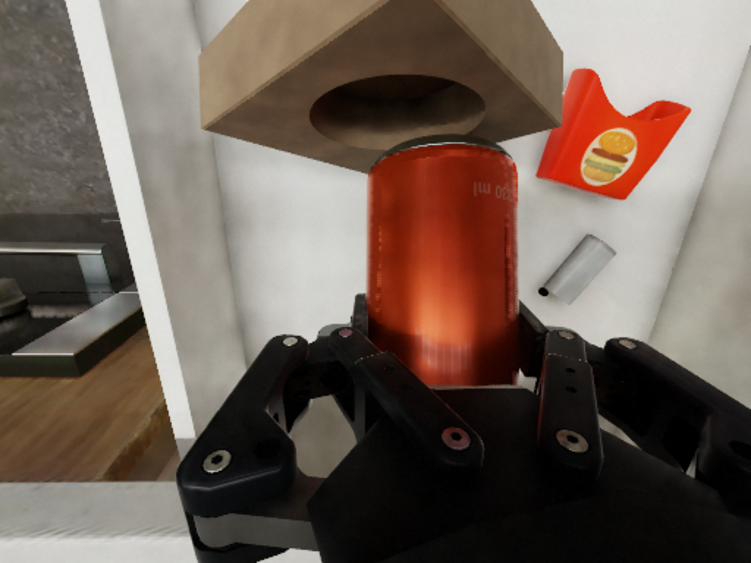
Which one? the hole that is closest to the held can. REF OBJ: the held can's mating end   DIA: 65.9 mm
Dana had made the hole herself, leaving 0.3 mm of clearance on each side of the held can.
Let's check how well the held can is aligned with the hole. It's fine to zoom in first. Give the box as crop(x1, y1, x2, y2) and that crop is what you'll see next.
crop(180, 0, 630, 450)
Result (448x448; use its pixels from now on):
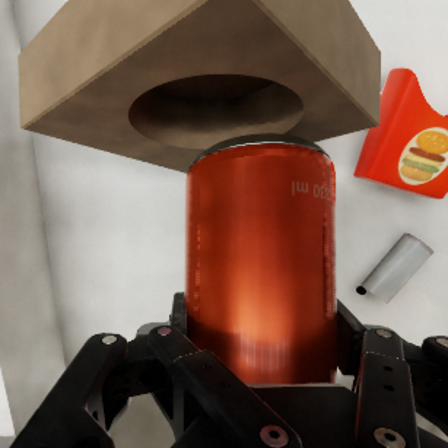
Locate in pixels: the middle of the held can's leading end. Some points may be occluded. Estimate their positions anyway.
(257, 158)
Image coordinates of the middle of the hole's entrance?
(214, 121)
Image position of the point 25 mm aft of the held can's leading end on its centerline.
(257, 212)
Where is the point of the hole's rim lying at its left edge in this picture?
(132, 126)
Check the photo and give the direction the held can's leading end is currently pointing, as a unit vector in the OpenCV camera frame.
[0.00, -1.00, 0.03]
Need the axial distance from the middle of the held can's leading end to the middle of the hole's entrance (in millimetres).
8.0 mm
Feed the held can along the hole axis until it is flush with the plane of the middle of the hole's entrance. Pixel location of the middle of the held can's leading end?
(257, 140)
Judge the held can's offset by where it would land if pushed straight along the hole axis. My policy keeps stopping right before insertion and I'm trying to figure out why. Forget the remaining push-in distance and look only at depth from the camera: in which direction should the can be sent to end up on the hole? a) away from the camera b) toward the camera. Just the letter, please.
b
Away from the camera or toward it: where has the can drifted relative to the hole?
Away from it
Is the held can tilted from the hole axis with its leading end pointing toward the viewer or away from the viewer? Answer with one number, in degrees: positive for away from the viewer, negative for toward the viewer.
4
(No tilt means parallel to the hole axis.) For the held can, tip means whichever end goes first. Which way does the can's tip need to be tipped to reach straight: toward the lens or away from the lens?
Toward the lens, by 4°.
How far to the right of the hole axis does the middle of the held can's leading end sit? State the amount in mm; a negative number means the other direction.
17.8
